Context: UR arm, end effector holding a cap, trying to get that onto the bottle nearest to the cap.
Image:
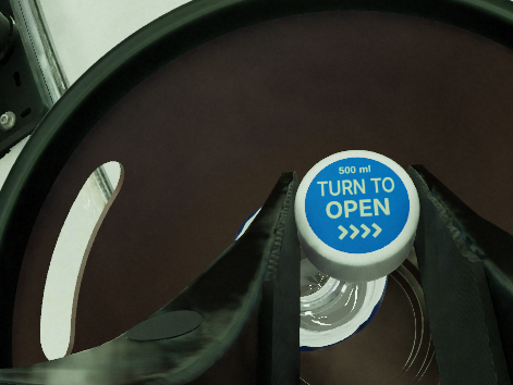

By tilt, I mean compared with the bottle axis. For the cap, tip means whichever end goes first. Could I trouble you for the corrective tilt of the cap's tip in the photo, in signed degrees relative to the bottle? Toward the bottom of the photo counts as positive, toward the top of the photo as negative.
-11°
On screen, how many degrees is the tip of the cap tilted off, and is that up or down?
11°, down
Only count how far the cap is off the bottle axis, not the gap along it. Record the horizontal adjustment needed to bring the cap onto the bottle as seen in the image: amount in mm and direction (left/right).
16.9 mm left
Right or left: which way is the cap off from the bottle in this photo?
It's off to the right.
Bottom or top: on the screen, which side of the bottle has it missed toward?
top
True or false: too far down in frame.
False
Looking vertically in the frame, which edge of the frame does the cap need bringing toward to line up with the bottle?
The bottom edge
